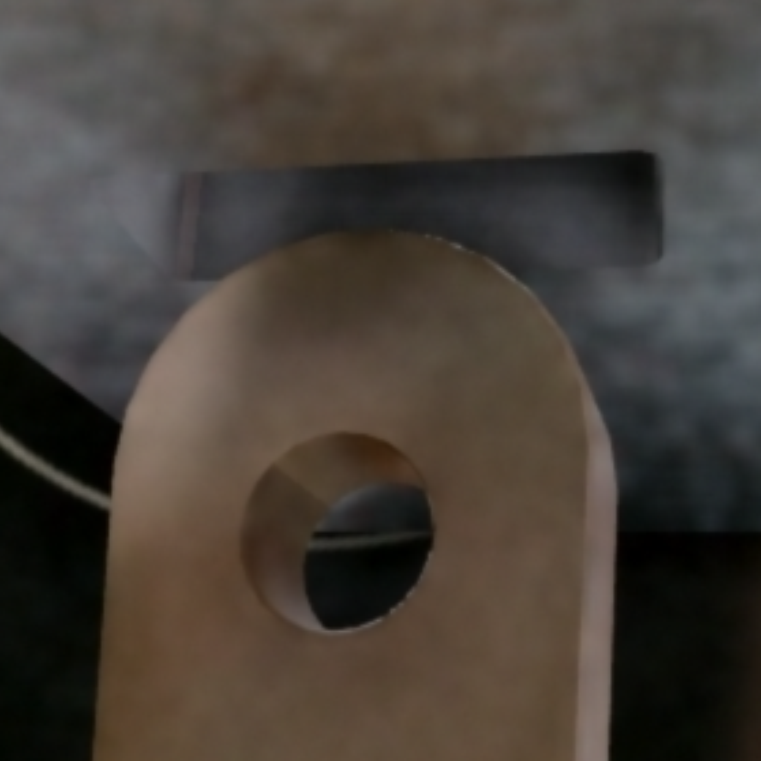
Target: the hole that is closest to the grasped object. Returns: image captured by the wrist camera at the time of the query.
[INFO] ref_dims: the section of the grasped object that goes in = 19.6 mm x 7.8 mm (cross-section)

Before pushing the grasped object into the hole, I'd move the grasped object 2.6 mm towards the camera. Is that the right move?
No. Turn the grasped object 5.2 degrees clockwise, as seen from its back end. Then make that move, and slide it straight in.

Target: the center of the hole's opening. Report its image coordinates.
(387, 223)

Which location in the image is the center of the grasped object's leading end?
(378, 261)

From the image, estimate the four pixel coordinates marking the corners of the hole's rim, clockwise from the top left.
(79, 177), (664, 149), (663, 265), (172, 282)

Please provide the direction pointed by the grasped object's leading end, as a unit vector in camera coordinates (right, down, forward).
[0.04, -0.93, 0.35]

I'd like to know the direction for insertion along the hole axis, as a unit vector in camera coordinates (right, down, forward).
[0.04, -0.94, 0.34]

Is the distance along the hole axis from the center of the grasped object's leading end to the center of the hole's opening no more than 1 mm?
Yes

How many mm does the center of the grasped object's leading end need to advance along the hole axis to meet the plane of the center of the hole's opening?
0.6 mm

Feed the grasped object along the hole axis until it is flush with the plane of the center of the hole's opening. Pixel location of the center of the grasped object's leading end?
(378, 248)
